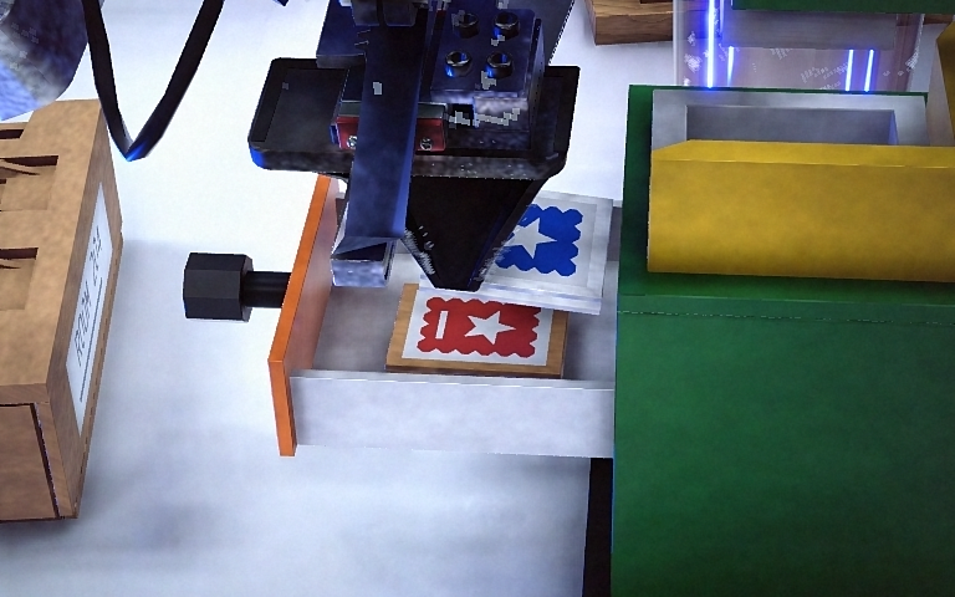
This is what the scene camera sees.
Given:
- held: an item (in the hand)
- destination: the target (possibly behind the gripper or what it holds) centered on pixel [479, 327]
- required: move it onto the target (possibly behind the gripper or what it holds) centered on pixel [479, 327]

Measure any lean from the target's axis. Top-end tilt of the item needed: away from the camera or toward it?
The top end needs tilting 11° away from the camera.

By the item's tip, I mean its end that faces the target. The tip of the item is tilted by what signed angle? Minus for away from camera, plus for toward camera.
-11°

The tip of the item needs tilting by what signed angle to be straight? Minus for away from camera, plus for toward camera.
+11°

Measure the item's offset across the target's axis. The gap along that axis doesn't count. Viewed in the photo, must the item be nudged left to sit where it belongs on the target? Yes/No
Yes

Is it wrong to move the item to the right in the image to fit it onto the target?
Yes

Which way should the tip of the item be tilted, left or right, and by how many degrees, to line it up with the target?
Right, 4 degrees

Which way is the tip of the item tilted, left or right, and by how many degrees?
Left, 4 degrees

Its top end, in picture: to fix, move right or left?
left
